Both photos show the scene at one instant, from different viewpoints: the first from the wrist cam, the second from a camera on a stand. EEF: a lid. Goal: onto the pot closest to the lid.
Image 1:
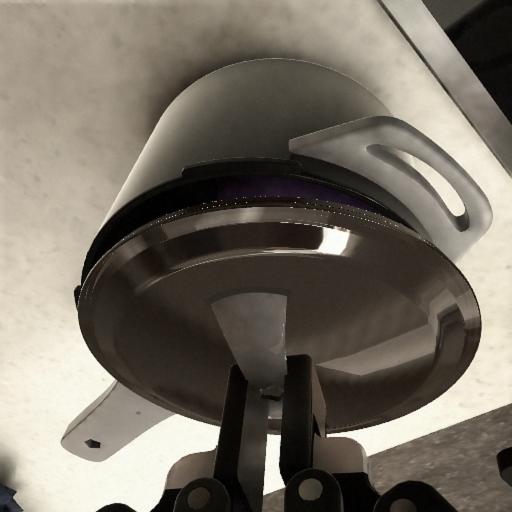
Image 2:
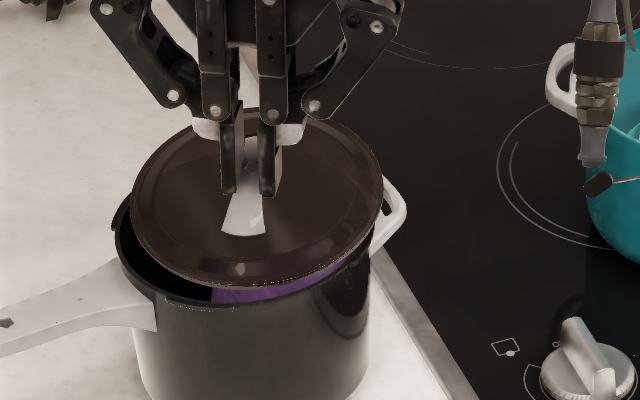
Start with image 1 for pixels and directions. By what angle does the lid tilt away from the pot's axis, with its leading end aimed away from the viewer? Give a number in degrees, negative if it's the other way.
-7
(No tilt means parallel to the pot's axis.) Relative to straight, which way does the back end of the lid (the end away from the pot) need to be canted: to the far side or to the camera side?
Camera side
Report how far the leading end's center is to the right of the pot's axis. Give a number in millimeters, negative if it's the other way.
4.6
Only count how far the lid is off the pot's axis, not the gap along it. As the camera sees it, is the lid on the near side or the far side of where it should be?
the near side
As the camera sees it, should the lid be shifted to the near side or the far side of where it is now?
the far side
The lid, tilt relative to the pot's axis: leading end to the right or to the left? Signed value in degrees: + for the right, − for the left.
-2
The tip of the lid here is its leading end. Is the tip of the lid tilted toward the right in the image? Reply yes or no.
no
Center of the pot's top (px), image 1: (261, 324)
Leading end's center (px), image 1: (276, 332)
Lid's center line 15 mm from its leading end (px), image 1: (274, 377)
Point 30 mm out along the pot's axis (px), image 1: (252, 405)
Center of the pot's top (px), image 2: (242, 224)
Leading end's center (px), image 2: (257, 201)
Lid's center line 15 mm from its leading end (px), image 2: (253, 177)
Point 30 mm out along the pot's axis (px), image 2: (236, 169)
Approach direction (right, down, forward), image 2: [0.06, 0.80, 0.59]
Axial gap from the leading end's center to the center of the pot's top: 8.9 mm
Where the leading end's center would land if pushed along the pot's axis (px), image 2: (259, 217)
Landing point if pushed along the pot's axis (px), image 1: (278, 310)
